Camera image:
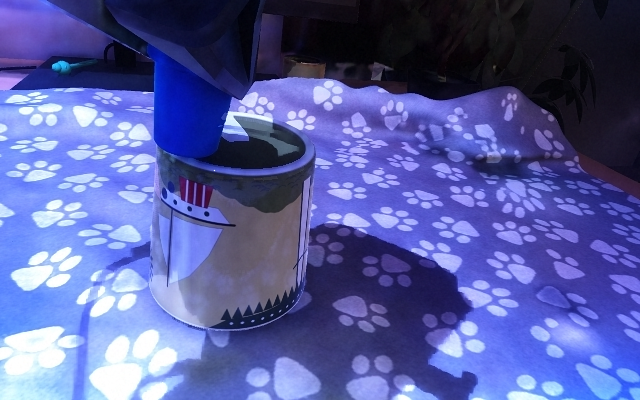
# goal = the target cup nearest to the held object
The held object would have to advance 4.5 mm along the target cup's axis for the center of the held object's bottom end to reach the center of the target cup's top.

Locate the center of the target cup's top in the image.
x=239, y=139
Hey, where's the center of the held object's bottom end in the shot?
x=186, y=144
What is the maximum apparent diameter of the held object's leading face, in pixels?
65 px
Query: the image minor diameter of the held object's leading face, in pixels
26 px
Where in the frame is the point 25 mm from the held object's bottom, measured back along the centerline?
x=194, y=89
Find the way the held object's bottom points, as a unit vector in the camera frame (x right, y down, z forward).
[-0.27, 0.84, 0.46]
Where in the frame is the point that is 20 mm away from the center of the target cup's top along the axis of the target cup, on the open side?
x=240, y=100
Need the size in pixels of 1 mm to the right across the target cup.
2.1
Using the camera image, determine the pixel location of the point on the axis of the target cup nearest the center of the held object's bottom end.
x=239, y=131
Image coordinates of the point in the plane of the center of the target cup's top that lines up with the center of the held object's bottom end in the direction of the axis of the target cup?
x=186, y=154
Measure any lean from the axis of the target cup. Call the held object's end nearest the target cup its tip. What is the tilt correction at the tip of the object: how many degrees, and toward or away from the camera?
1.8° toward the camera
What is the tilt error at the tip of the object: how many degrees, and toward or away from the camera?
1.8° away from the camera
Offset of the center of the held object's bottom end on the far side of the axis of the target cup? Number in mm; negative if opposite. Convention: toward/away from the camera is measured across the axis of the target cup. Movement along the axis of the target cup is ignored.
-19.8
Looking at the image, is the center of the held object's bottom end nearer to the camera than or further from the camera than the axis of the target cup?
Nearer
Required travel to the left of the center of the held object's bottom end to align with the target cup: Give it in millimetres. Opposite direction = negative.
-23.9
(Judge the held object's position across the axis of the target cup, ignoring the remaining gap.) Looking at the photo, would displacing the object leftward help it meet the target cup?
No
